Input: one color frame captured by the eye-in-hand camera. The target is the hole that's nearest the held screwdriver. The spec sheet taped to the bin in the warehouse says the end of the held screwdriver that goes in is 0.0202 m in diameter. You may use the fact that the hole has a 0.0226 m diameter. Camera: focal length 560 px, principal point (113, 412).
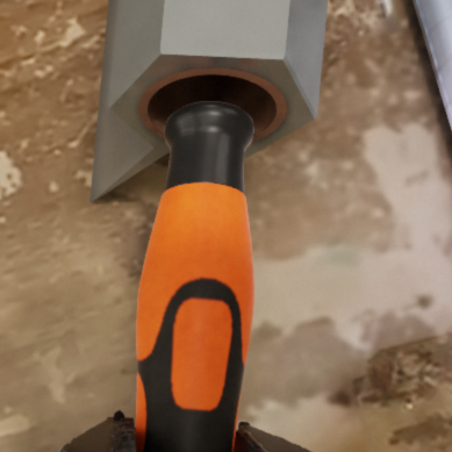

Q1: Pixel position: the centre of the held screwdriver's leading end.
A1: (209, 118)
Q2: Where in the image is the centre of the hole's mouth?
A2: (210, 113)
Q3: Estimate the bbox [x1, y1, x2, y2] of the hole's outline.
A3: [147, 74, 276, 144]
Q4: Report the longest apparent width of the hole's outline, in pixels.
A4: 129 px
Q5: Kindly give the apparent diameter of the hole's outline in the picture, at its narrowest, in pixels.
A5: 70 px
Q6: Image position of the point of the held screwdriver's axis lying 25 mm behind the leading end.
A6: (198, 260)
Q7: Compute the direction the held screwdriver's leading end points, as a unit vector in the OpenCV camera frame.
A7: [0.08, -1.00, -0.01]
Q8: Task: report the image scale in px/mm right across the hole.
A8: 5.7
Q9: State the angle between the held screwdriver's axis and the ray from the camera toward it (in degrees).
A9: 63 deg
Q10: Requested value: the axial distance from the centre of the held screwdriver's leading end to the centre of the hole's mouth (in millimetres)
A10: 1 mm
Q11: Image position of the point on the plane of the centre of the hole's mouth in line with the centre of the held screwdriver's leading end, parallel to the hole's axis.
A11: (210, 111)
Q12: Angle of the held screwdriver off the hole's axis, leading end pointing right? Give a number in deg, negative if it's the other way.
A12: -1
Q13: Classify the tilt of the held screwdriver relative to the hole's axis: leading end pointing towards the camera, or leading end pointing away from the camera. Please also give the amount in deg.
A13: towards, 1 deg
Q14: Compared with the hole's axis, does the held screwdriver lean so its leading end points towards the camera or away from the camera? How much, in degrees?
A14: towards, 1 deg
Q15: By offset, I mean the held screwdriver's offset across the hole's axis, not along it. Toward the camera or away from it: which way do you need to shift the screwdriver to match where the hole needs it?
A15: Away
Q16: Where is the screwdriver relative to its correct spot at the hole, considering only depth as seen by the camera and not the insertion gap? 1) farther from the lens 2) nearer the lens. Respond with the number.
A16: 2
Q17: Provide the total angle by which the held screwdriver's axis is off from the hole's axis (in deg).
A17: 1 deg
